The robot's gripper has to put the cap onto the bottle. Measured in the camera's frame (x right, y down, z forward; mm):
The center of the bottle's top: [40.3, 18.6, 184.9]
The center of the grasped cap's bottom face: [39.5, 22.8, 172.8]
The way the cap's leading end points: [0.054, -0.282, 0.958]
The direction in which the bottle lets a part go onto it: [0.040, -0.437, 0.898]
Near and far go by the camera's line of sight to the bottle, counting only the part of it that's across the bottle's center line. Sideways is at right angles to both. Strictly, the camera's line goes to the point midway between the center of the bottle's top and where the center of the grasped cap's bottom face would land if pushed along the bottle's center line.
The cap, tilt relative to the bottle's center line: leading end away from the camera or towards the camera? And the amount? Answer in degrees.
Away, 9 degrees

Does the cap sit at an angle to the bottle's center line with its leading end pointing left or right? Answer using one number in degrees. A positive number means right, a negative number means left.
-2

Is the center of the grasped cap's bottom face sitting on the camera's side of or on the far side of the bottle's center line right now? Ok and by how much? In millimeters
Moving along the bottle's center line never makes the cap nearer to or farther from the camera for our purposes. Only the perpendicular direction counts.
Camera's side, 2 mm
